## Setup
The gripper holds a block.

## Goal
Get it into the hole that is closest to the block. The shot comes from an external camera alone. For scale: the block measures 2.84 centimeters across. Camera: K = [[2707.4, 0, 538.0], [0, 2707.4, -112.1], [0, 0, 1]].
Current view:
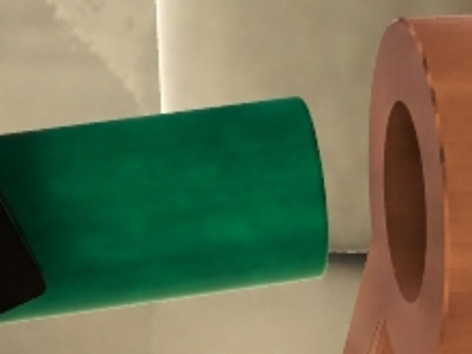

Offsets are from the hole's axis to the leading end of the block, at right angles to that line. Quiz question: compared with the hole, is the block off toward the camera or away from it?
Toward it
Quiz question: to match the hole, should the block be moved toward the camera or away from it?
Away from it
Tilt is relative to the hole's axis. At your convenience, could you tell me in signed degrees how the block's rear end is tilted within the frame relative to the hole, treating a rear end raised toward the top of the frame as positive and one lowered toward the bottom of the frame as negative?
-4°
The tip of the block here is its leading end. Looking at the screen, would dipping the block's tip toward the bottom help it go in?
Yes
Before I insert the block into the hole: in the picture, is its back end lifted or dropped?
Dropped
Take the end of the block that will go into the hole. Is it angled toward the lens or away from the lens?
Toward the lens
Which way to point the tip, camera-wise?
Away from the camera.
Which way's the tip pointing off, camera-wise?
Toward the camera.
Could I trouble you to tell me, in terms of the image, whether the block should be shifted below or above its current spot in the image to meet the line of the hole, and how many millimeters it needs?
Below, 3.3 mm
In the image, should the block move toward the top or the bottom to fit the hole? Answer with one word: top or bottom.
bottom
